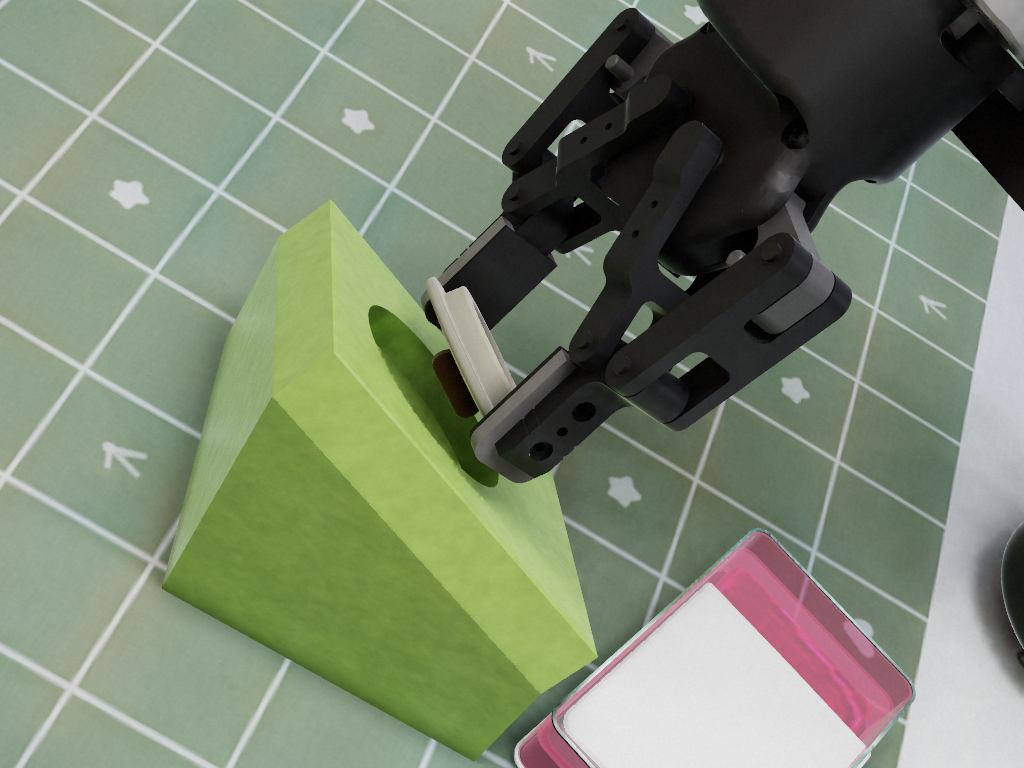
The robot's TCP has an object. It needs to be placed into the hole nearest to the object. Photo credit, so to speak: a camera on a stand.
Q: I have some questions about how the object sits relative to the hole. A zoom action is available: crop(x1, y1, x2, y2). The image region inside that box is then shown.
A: crop(200, 240, 590, 630)
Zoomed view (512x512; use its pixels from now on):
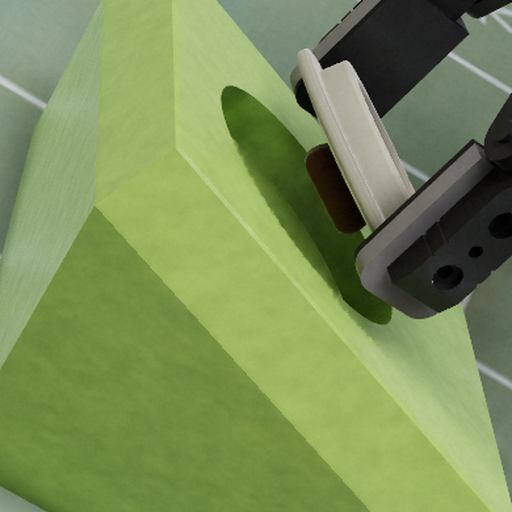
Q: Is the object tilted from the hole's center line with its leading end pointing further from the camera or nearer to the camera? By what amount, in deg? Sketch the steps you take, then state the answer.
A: If it were straight, the object would be seen about 77° from end-on
It's seen about 86° from end-on
Its tail end leans 86 - 77 = 9° further from the camera, so its leading end points nearer to the camera
Answer: Nearer, 9 deg
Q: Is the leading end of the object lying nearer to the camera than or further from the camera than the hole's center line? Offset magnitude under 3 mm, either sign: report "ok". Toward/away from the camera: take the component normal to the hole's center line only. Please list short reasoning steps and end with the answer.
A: Leading end at (320, 196), hole at (308, 204)
Gap along the axis ≈ 4.3 mm
Pushed straight in, it lands at (304, 207)
Its miss has a component of 5.2 px nearer to the camera
Scale that way ≈ 1.03 px/mm
Offset = 5.2 / 1.03 = 5.0 mm
Answer: Nearer
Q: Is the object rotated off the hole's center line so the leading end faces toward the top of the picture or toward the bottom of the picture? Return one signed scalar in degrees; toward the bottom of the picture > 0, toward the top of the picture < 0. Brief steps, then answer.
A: Leading end at (320, 196)
10 mm back along its center line: (361, 176)
If it were straight, that would be at (357, 170)
The difference has a component of 7.2 px toward the bottom of the picture
At about 4.64 px/mm, that's 7.2 / 4.64 = 1.6 mm
Its tail end leans asin(1.6 / 10) = 9° that way, so its leading end points toward the top of the picture
Answer: -9
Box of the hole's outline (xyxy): [220, 85, 391, 324]
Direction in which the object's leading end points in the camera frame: [-0.90, 0.43, 0.04]
